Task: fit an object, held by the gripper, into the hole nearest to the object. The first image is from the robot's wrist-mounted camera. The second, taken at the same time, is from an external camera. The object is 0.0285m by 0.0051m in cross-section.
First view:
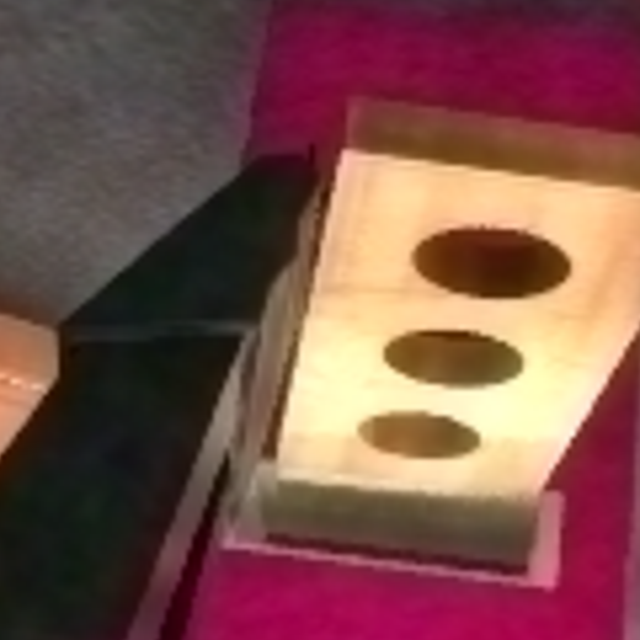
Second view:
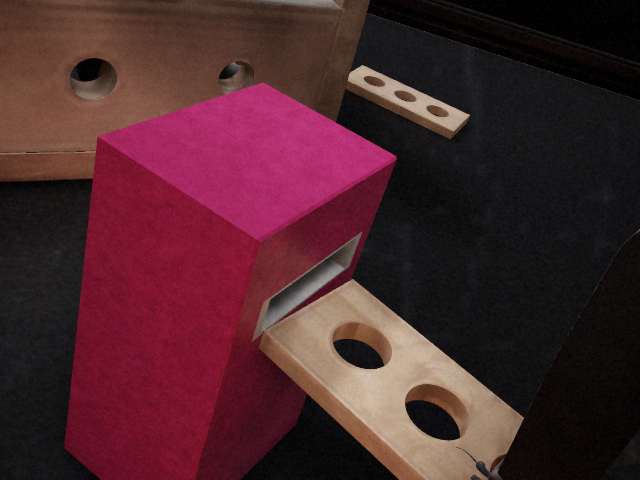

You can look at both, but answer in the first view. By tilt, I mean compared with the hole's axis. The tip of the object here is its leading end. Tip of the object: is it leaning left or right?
Left.
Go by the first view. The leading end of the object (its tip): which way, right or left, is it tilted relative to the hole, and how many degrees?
Left, 8°
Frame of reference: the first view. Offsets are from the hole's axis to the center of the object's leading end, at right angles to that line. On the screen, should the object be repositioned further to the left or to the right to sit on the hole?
It should be repositioned further to the left.
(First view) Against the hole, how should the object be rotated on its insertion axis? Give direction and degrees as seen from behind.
Clockwise 2°
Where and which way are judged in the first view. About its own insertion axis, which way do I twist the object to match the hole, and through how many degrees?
Clockwise, through 2 degrees.
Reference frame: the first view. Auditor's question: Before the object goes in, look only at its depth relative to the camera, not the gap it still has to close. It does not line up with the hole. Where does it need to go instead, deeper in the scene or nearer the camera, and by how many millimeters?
Nearer the camera, 5.7 mm
